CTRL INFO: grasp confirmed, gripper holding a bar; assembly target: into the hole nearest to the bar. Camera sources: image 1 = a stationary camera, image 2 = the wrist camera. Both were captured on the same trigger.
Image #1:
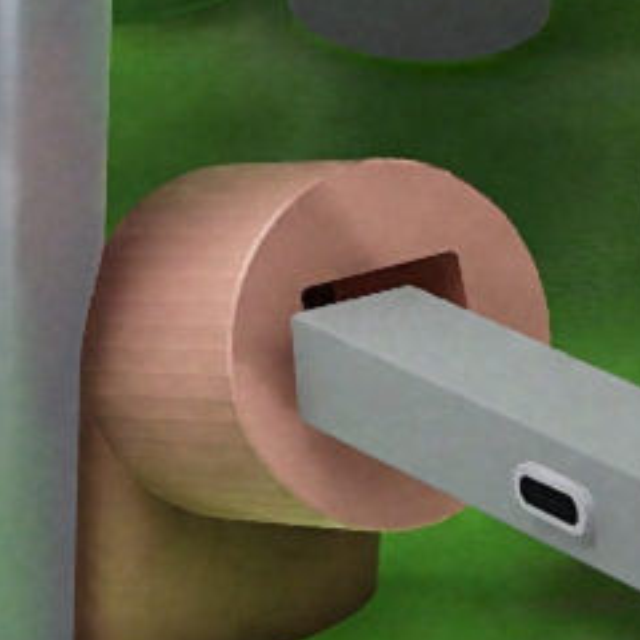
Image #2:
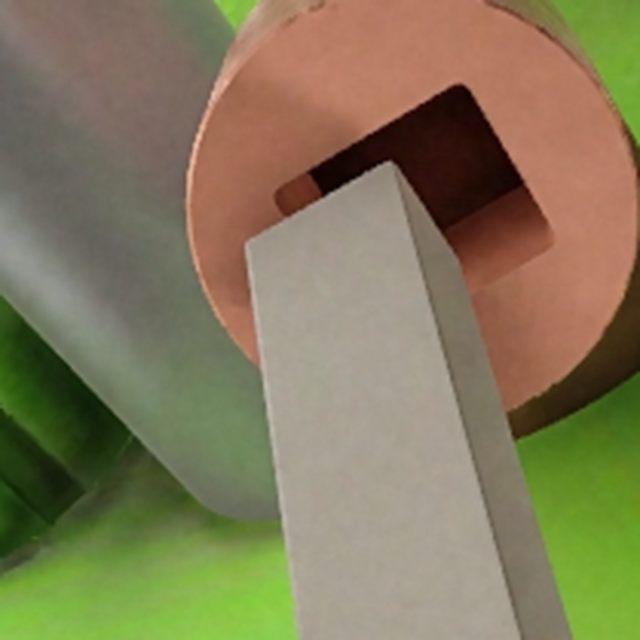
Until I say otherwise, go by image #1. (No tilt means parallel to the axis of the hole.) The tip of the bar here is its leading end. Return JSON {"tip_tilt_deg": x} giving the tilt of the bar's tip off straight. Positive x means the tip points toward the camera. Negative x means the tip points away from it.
{"tip_tilt_deg": 2}

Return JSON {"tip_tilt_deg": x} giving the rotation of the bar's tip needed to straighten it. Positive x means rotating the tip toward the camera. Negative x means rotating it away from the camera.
{"tip_tilt_deg": -2}
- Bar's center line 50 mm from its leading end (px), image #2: [422, 565]

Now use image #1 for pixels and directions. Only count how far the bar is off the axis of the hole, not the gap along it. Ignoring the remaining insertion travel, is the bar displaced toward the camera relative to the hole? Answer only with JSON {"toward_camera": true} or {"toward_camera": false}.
{"toward_camera": true}

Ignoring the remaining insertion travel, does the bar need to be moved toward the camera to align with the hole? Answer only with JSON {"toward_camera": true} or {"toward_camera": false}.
{"toward_camera": false}
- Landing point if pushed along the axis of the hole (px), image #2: [353, 246]
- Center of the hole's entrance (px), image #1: [393, 345]
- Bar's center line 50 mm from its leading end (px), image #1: [613, 474]
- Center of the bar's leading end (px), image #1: [354, 351]
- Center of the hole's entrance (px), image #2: [416, 218]
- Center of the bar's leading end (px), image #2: [352, 252]

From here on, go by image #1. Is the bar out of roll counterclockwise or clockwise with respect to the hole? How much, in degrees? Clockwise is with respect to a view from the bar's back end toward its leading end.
0°
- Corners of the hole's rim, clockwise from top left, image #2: [268, 193], [463, 78], [560, 242], [371, 352]
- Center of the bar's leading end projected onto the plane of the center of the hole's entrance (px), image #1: [343, 351]

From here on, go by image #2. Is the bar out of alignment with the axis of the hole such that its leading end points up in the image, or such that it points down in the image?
Up

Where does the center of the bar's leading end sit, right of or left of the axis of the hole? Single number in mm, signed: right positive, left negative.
-5.7

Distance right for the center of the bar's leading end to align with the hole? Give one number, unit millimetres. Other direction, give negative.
5.7
